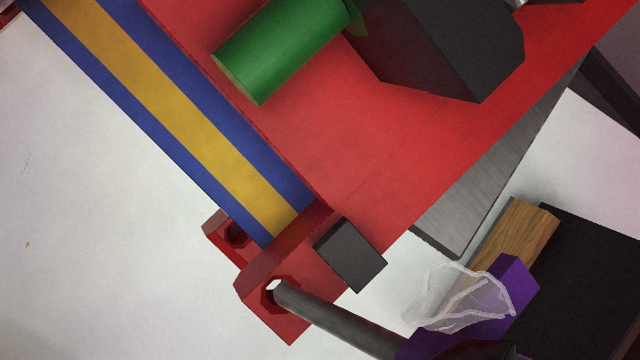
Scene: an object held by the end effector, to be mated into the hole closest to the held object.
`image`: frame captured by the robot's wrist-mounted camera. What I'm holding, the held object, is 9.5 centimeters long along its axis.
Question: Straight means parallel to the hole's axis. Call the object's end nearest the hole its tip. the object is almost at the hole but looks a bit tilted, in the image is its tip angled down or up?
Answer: its tip is angled down.

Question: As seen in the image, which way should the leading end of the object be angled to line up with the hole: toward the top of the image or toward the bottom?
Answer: top

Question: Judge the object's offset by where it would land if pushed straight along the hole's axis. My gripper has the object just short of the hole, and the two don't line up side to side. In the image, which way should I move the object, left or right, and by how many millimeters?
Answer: Right, 1.6 mm

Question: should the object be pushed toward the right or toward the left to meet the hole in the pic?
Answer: toward the right

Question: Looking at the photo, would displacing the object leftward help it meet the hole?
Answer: No

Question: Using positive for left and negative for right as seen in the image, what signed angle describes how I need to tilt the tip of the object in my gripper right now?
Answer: -10°

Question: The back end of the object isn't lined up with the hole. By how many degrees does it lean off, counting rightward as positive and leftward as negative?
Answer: +10°

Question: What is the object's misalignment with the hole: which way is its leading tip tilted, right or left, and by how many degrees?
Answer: Left, 10 degrees

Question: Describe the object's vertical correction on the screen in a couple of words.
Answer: Move it down
